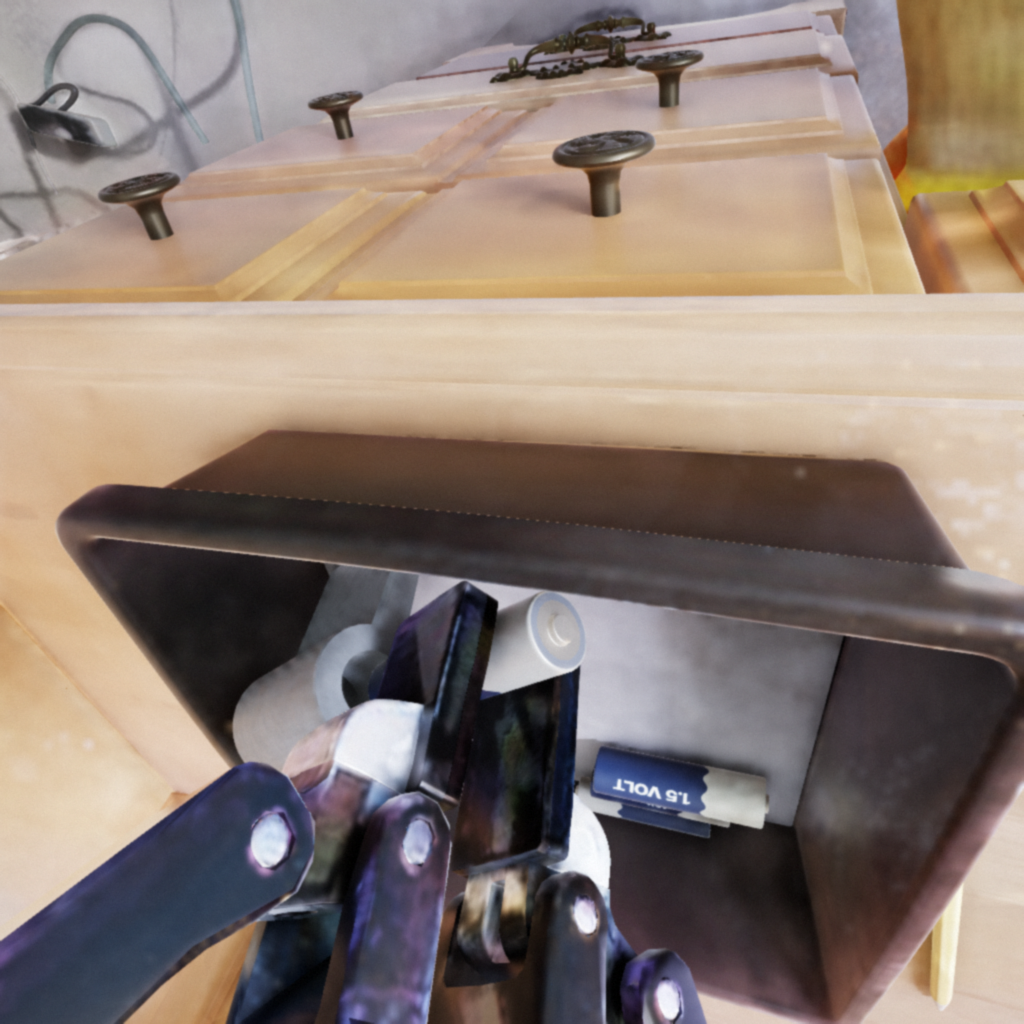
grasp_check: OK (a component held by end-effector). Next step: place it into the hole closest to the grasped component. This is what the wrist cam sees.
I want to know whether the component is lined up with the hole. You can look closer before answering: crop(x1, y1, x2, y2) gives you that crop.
crop(250, 560, 590, 900)
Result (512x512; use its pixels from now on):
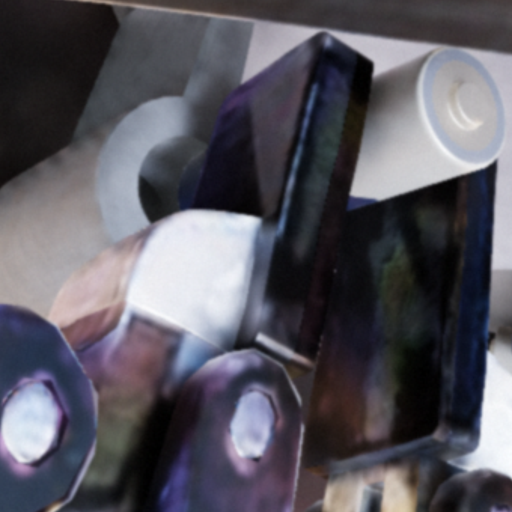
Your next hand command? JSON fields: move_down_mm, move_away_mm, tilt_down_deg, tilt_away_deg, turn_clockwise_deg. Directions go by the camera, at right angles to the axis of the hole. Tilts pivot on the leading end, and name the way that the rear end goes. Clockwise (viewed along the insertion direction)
{"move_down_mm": -3.1, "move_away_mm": -3.9, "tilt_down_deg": -1, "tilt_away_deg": 0, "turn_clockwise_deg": 0}
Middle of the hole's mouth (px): [186, 188]
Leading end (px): [219, 198]
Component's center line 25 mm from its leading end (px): [329, 156]
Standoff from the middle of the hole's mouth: 0.9 mm
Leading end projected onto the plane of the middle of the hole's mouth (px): [215, 199]
